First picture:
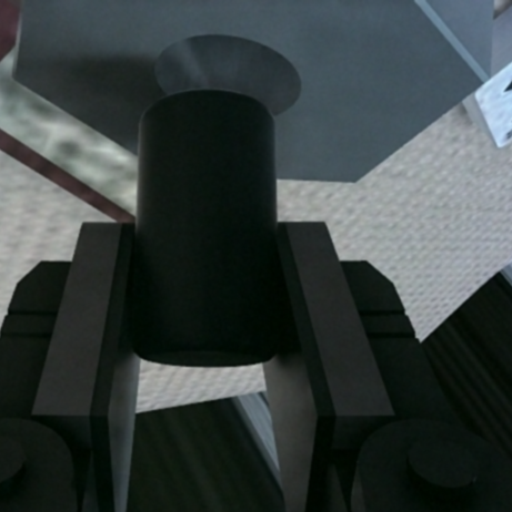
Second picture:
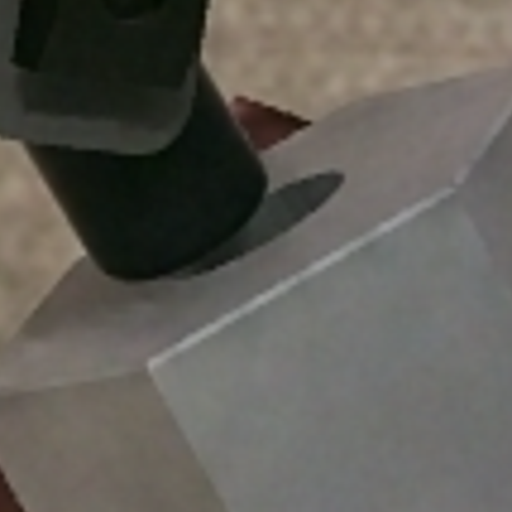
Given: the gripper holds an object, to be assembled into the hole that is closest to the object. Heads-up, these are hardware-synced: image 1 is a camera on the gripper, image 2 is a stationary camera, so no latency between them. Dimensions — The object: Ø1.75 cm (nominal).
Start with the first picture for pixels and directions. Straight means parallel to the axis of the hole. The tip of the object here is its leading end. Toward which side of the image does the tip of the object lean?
Left
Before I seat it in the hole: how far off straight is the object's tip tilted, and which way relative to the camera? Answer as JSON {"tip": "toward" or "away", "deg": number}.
{"tip": "toward", "deg": 4}
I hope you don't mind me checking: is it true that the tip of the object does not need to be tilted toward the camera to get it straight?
Yes
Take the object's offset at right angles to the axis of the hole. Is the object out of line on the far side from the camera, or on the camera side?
On the far side from the camera, 5.0 mm.
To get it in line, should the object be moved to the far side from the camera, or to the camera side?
To the camera side, 5.0 mm.
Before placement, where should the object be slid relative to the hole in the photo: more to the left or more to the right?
It should be slid more to the right.
